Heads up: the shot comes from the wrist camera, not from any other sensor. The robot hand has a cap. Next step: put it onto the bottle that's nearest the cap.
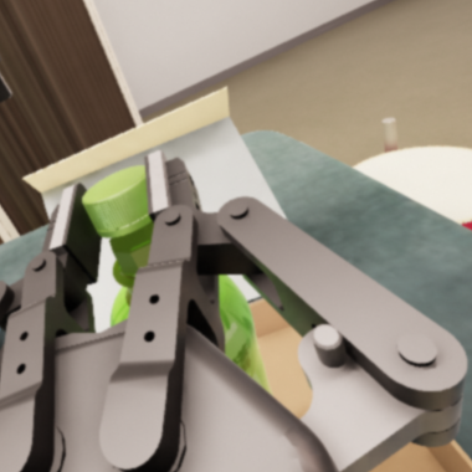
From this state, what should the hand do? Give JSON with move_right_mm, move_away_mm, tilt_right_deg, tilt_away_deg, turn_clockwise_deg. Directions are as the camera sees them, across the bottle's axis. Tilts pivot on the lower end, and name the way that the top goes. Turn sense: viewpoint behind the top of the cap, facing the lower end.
{"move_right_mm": -1.8, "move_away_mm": 4.1, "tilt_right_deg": 1, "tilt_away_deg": -7, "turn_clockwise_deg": 0}
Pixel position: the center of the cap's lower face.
(131, 216)
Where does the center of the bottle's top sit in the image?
(135, 234)
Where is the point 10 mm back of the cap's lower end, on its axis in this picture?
(120, 195)
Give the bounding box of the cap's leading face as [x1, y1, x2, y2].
[98, 196, 165, 238]
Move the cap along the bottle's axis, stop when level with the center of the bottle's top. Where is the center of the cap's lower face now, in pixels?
(141, 237)
